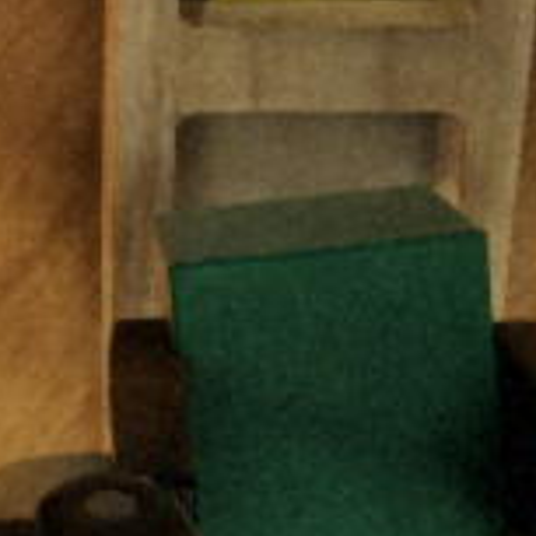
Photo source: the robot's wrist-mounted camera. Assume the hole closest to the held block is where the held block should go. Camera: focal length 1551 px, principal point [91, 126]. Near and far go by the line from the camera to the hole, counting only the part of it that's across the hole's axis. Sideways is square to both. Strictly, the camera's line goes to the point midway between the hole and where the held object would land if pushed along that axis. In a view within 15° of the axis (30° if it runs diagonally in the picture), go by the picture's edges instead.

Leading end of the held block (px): [300, 339]
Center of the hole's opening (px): [312, 251]
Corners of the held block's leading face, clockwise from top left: [148, 212], [428, 180], [447, 461], [177, 493]
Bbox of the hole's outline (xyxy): [166, 111, 468, 383]
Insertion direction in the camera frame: [-0.04, -0.35, 0.94]
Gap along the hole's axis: 2.8 cm
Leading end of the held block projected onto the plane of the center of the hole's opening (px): [265, 236]
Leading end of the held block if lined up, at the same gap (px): [355, 355]
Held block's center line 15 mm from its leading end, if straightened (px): [324, 406]
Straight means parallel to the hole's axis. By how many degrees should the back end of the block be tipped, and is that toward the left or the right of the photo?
4°, toward the left.
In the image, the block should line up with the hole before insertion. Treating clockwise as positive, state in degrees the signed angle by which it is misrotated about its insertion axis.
-6°
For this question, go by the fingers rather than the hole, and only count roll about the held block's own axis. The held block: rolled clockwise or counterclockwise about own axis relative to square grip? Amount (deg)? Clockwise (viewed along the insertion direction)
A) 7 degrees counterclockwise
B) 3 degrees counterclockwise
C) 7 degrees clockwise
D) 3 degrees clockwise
A
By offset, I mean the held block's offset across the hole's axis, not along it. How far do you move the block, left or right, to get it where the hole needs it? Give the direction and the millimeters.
5 mm right
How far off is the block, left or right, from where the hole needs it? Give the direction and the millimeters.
5 mm left
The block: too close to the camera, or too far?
Too close
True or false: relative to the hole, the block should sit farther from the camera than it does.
True
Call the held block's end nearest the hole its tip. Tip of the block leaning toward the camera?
No
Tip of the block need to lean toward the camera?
Yes
